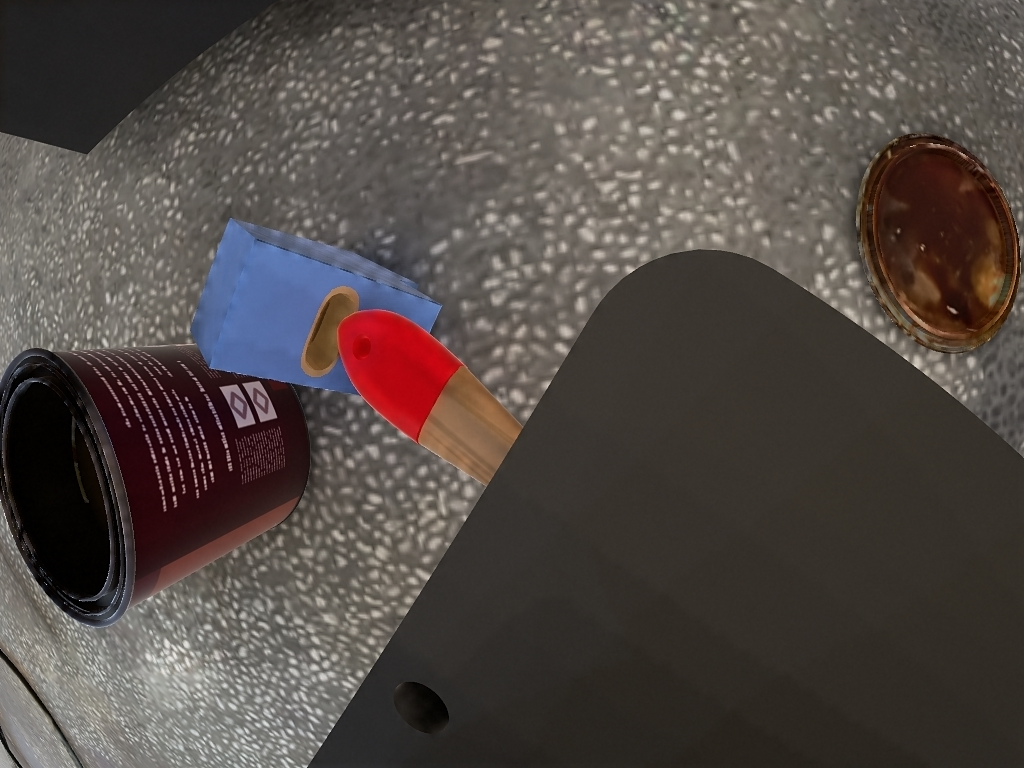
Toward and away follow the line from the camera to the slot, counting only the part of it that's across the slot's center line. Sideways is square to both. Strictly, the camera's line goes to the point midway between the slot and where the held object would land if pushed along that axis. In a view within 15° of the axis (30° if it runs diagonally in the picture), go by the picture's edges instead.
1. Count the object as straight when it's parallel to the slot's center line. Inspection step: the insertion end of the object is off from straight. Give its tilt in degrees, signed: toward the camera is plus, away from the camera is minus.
12°
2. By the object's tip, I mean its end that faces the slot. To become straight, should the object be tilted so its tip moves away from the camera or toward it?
It should be tilted so its tip moves away from the camera.
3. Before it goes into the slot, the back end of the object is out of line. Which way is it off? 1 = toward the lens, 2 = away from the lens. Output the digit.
2
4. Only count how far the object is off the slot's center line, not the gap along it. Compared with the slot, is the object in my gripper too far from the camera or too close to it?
It's too far from the camera.
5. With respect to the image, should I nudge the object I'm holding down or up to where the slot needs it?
down
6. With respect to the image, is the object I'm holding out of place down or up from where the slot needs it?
up
